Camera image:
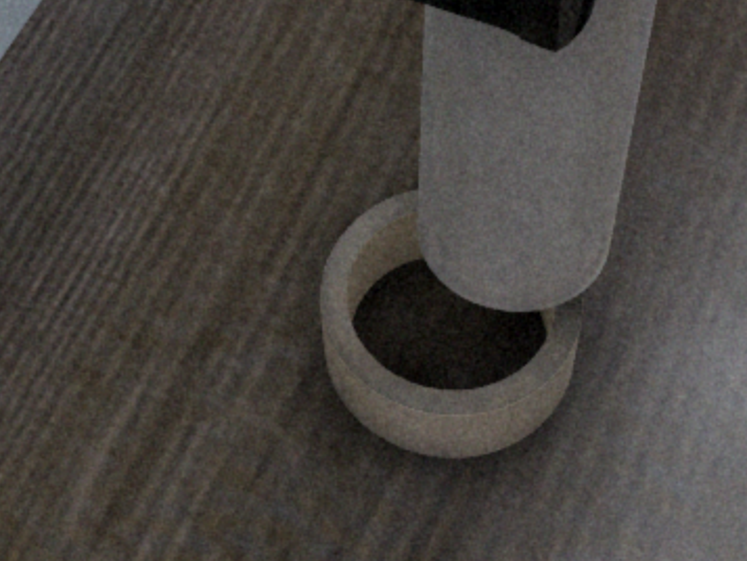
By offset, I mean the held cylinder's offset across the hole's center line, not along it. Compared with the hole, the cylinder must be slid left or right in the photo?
Left
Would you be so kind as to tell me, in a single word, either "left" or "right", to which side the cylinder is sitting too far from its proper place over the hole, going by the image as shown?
right
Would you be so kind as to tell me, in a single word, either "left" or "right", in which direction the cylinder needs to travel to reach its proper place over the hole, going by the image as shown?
left
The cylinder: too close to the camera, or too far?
Too far
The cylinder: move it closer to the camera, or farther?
Closer
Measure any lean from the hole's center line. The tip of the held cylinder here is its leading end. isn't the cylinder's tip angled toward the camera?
yes
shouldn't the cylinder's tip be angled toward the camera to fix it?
no
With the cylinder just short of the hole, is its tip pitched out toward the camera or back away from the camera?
Out toward the camera
